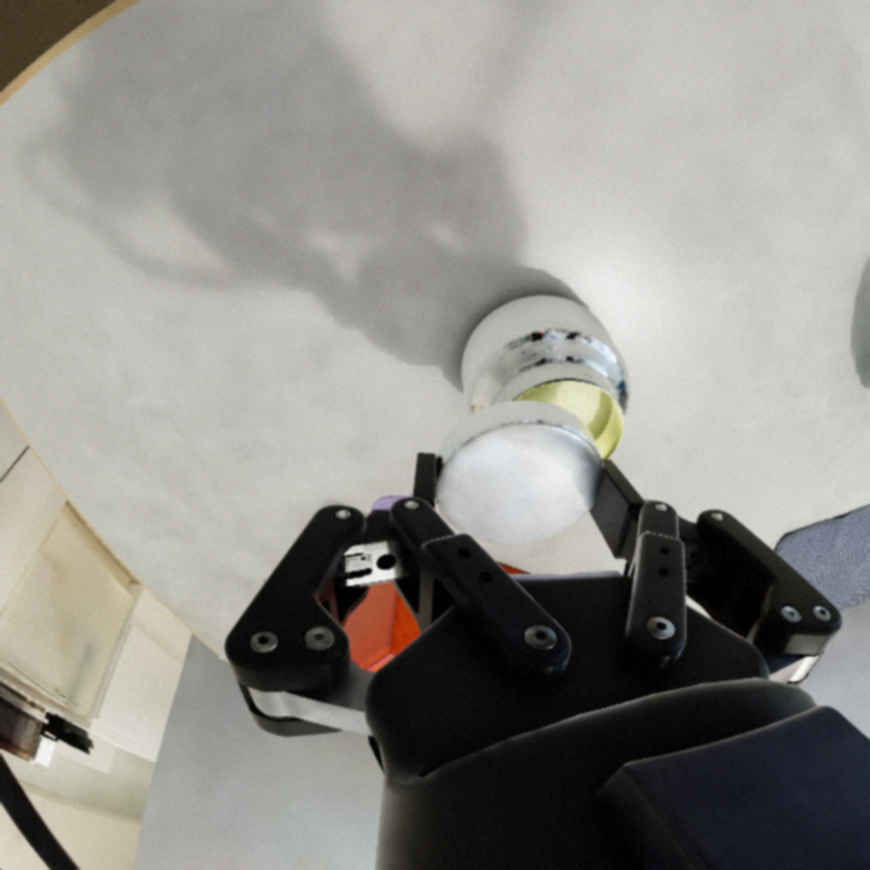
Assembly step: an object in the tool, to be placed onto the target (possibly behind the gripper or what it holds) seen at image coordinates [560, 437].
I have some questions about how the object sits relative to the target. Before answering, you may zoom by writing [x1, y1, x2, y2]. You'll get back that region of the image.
[300, 310, 680, 690]
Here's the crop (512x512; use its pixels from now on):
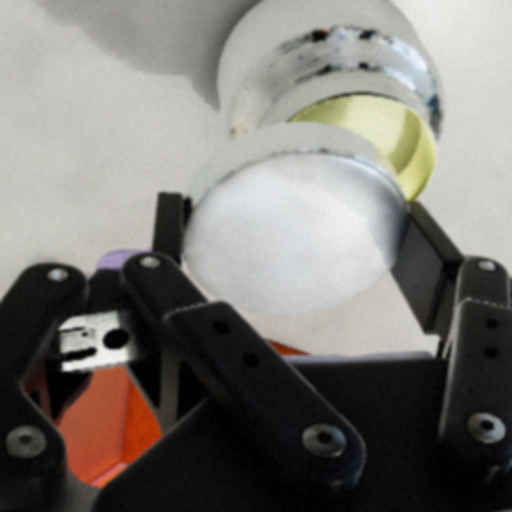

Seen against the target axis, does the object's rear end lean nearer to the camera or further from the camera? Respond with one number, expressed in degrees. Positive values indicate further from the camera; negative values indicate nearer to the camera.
-1
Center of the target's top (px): (350, 170)
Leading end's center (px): (292, 213)
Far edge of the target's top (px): (361, 232)
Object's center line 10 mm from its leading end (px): (297, 238)
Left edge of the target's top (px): (262, 191)

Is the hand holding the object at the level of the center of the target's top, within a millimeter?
No
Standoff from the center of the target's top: 19 mm
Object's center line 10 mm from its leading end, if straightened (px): (296, 238)
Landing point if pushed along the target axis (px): (286, 172)
